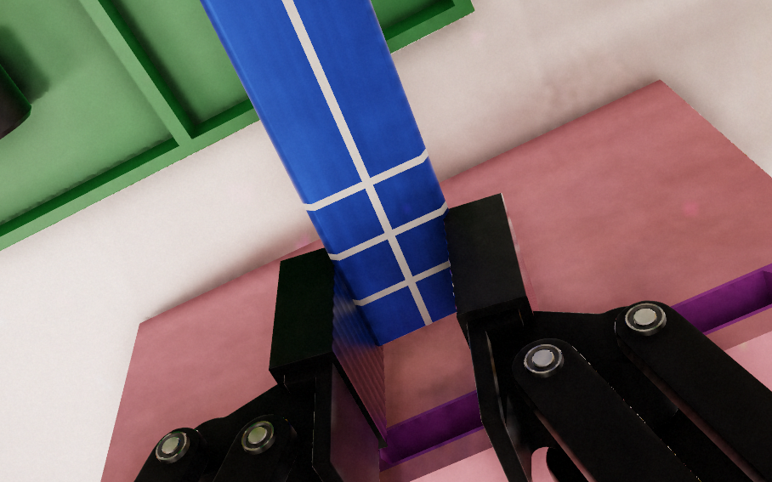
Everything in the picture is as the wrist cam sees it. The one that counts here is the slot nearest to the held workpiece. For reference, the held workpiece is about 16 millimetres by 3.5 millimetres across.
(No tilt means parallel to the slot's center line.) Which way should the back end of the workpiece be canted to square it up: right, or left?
It should be canted left.
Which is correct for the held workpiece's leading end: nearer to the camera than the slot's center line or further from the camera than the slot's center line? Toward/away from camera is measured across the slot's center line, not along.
Further
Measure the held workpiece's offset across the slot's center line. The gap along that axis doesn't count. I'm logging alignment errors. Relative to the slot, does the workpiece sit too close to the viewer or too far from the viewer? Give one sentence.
It sits too far from the viewer.
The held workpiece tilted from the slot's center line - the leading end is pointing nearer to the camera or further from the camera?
Further
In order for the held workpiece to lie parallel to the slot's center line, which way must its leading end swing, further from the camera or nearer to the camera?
Nearer
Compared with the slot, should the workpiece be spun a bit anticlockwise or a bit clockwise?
clockwise
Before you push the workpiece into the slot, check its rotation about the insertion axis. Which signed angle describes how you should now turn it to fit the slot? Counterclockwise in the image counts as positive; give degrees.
-6°
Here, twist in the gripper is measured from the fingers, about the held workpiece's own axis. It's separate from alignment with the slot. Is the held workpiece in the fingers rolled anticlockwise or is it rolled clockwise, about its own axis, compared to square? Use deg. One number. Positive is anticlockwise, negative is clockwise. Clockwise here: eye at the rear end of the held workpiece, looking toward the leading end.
+13
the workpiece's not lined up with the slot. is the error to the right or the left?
to the right
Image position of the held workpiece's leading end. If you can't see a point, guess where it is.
(427, 321)
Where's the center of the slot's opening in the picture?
(442, 424)
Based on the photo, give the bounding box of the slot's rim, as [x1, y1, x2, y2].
[379, 386, 506, 464]
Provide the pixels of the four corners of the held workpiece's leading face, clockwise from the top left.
(371, 337), (476, 289), (485, 304), (377, 353)
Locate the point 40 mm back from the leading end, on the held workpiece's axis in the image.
(316, 66)
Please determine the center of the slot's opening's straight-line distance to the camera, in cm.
11.4 cm
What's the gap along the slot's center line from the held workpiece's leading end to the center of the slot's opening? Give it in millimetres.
10 mm
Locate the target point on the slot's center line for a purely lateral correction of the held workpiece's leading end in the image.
(411, 374)
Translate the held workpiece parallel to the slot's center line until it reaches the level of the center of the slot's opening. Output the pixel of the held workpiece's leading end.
(455, 370)
